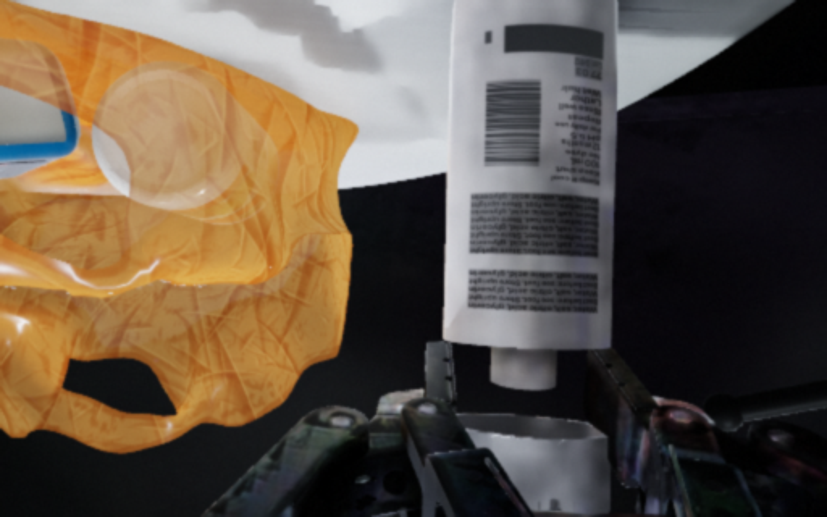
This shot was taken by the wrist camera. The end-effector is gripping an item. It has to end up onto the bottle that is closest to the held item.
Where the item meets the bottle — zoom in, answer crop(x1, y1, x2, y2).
crop(430, 287, 660, 517)
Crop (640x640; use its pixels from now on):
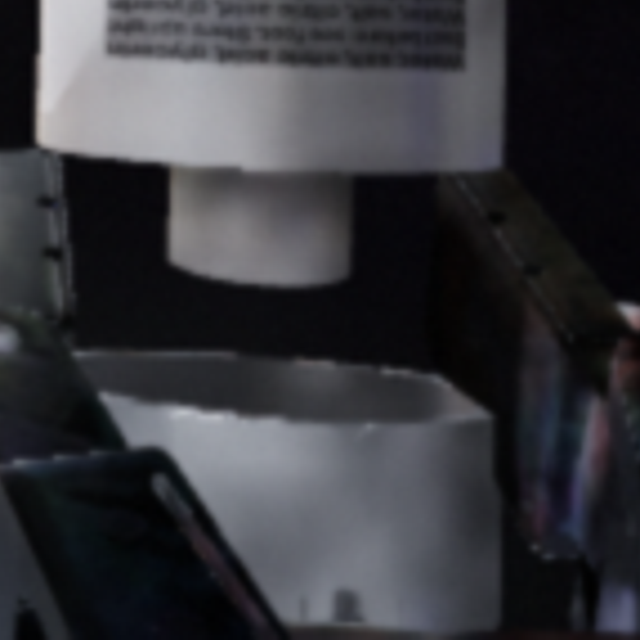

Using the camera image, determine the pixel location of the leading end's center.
(259, 381)

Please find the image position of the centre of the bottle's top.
(258, 267)

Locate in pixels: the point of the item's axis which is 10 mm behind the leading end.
(255, 484)

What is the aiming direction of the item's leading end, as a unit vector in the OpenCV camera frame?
[0.05, -0.99, 0.09]

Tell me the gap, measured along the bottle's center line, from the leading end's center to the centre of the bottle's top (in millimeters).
11.2

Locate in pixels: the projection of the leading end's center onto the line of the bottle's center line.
(255, 379)

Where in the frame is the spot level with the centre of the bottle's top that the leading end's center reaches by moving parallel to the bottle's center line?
(261, 268)

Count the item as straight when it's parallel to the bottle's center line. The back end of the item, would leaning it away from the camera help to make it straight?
Yes

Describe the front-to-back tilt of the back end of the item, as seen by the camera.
Leaning toward the camera

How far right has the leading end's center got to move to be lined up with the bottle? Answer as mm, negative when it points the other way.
-0.4

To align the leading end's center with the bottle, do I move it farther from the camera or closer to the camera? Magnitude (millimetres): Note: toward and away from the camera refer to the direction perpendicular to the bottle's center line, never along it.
Hard to tell from this view: somewhere between 4.0 mm closer and 7.0 mm farther. I'd look again from closer, or from another side.
